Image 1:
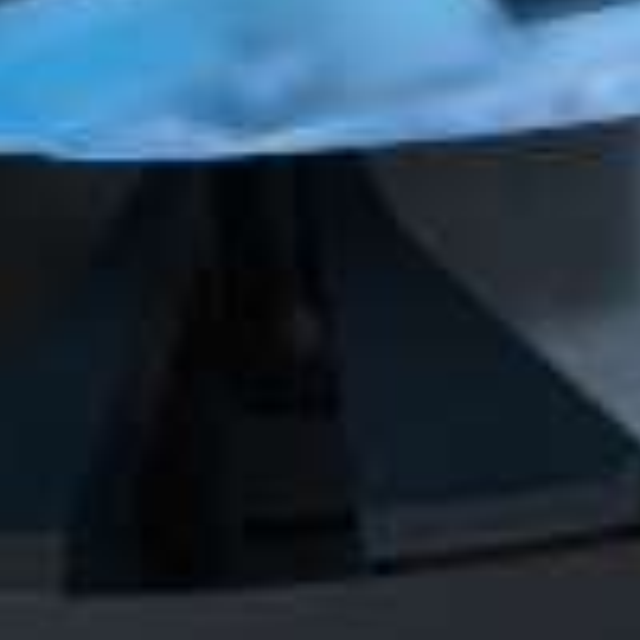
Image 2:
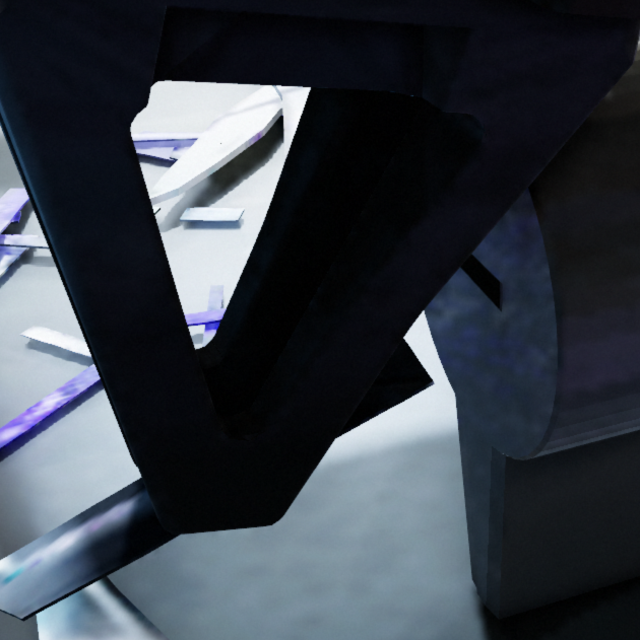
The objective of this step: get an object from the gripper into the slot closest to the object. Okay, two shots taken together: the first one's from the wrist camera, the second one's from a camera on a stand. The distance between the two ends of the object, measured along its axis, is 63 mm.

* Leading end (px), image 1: (295, 416)
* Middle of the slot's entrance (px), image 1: (311, 527)
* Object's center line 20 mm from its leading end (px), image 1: (276, 258)
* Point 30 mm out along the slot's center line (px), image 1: (278, 336)
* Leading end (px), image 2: (416, 354)
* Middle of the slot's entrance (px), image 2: (473, 268)
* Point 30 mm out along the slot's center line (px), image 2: (245, 316)
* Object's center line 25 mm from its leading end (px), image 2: (244, 453)
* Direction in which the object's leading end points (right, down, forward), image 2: [0.85, -0.50, 0.20]
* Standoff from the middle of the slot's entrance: 8.7 mm
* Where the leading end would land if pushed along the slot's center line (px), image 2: (478, 340)
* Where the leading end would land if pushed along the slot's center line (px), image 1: (303, 466)
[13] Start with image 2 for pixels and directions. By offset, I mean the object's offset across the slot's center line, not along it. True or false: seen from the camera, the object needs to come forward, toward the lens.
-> True
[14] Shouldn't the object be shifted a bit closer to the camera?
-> Yes
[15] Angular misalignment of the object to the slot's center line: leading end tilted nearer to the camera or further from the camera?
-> Nearer
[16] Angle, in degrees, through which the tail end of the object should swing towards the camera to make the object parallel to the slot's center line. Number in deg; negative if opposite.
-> 11
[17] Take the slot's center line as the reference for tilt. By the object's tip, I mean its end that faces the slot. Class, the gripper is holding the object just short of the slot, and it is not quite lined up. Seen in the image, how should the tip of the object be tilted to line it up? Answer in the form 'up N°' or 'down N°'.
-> down 17°
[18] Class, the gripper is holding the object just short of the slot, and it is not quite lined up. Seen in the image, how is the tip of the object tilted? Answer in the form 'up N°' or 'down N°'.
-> up 17°
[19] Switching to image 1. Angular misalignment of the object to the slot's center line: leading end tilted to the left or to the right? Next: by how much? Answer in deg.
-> 2° left
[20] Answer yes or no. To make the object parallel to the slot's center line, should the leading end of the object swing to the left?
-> No
